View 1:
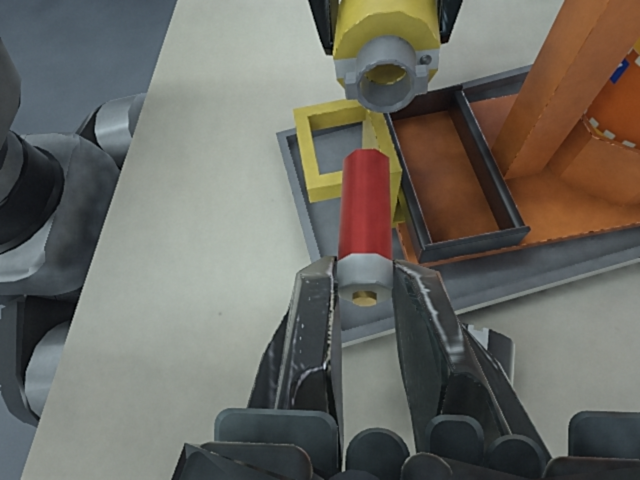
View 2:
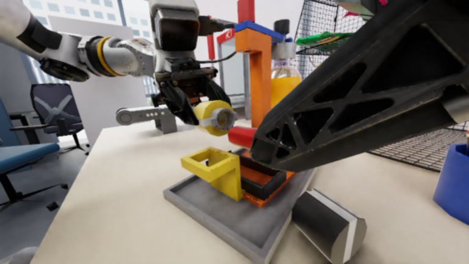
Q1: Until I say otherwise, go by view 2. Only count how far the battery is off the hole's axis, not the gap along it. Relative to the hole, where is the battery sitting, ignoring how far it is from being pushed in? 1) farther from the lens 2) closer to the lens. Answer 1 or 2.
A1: 2

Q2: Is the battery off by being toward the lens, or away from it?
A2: Toward the lens, 1.4 mm.

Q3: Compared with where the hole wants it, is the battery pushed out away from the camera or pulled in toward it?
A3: Pulled in

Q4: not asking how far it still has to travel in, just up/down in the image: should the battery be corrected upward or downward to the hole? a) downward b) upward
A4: b
